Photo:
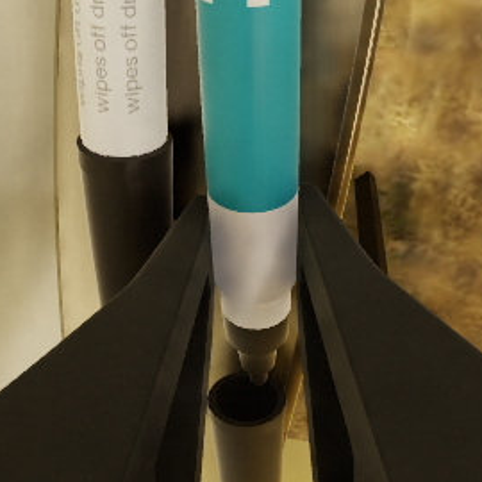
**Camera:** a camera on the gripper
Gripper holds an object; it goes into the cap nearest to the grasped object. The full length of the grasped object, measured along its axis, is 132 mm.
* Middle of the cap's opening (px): [246, 398]
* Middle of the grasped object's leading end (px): [258, 383]
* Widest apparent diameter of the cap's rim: 63 px
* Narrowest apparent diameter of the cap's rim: 45 px
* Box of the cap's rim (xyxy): [215, 376, 278, 421]
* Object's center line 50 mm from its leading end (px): [253, 215]
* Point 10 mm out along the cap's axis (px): [245, 369]
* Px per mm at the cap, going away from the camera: 3.1
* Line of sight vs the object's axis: 36.7 deg
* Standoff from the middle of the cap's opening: 2.8 mm
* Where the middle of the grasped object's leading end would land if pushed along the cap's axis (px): [258, 391]
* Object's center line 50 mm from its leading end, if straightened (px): [254, 199]

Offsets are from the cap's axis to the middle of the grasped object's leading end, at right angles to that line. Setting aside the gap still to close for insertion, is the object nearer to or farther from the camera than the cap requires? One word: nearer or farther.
farther

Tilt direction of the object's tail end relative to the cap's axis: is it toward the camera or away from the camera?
Toward

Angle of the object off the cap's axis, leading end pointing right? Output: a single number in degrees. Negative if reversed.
+0.3
